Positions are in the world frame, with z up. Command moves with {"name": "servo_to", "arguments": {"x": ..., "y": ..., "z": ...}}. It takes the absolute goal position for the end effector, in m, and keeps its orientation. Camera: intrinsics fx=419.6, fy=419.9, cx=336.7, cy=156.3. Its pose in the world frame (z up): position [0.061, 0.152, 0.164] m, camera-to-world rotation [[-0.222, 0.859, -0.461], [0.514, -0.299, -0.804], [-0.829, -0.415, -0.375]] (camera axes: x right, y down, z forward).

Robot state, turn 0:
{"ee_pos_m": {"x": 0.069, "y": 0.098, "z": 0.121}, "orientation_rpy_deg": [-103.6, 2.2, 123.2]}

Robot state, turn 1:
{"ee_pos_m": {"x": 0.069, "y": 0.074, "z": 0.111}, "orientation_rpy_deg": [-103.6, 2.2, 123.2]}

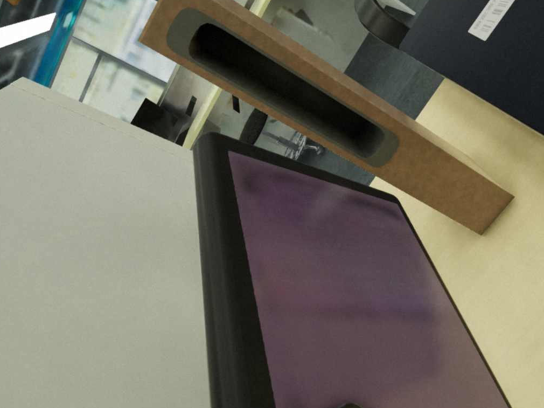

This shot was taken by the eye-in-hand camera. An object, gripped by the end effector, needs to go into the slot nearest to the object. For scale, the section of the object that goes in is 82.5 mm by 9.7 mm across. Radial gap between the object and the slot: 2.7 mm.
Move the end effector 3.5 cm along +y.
{"name": "servo_to", "arguments": {"x": 0.069, "y": 0.109, "z": 0.111}}
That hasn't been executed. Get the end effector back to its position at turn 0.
{"name": "servo_to", "arguments": {"x": 0.069, "y": 0.098, "z": 0.121}}
